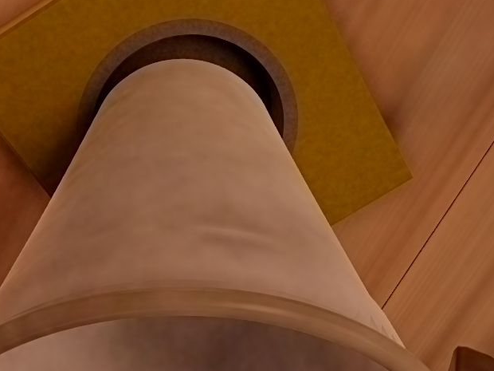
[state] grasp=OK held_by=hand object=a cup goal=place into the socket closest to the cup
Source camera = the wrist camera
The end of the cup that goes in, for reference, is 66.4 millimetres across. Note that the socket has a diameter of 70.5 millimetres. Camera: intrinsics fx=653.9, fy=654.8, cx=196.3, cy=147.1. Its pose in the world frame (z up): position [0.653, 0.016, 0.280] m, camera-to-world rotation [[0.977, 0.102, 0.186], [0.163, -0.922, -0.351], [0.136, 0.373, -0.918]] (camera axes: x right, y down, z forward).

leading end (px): (183, 136)
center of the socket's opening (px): (189, 130)
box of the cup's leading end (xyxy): [96, 57, 269, 205]
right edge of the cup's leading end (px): (268, 115)
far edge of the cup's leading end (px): (208, 202)
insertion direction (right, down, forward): [-0.14, -0.37, 0.92]
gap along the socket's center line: 0.008 m
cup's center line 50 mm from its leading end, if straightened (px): (204, 200)
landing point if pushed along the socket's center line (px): (180, 129)
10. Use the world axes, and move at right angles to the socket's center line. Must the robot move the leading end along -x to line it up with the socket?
no
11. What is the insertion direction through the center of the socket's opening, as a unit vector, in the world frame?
[0.00, 0.00, -1.00]
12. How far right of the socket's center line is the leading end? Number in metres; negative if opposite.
-0.003
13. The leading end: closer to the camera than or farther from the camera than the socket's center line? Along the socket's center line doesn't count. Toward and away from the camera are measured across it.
closer
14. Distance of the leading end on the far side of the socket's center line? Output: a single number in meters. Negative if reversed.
-0.002
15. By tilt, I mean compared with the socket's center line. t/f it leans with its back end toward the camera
false
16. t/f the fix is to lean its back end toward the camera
true
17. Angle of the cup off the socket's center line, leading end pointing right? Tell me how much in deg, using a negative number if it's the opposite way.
10
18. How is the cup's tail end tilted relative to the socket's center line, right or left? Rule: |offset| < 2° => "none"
left
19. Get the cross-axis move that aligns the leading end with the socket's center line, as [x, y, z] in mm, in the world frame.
[3.3, -0.1, 0.0]
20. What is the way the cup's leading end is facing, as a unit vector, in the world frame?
[0.09, 0.20, -0.97]
